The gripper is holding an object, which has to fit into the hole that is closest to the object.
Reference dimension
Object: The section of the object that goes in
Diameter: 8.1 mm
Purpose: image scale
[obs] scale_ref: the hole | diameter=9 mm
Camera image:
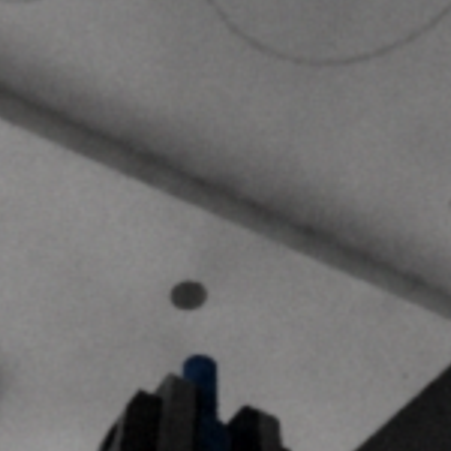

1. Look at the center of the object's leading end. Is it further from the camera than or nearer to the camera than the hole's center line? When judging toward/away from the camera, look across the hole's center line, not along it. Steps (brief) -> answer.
Leading end at (199, 366), hole at (188, 296)
Gap along the axis ≈ 18.1 mm
Pushed straight in, it lands at (196, 315)
Its miss has a component of 19.9 px further from the camera
Scale that way ≈ 3.14 px/mm
Offset = 19.9 / 3.14 = 6.3 mm
Answer: further
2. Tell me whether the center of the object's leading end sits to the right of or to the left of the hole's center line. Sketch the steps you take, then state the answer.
Leading end at (199, 366), hole at (188, 296)
Gap along the axis ≈ 18.1 mm
Pushed straight in, it lands at (196, 315)
Its miss has a component of 7.1 px to the right
Scale that way ≈ 4.02 px/mm
Offset = 7.1 / 4.02 = 1.8 mm
Answer: right
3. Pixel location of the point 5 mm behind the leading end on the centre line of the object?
(199, 381)
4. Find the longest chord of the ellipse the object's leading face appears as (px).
35 px
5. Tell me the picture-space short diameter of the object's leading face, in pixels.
25 px
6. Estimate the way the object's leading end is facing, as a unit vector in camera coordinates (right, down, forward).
[0.04, -0.70, 0.71]
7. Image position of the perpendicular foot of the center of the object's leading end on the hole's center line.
(191, 346)
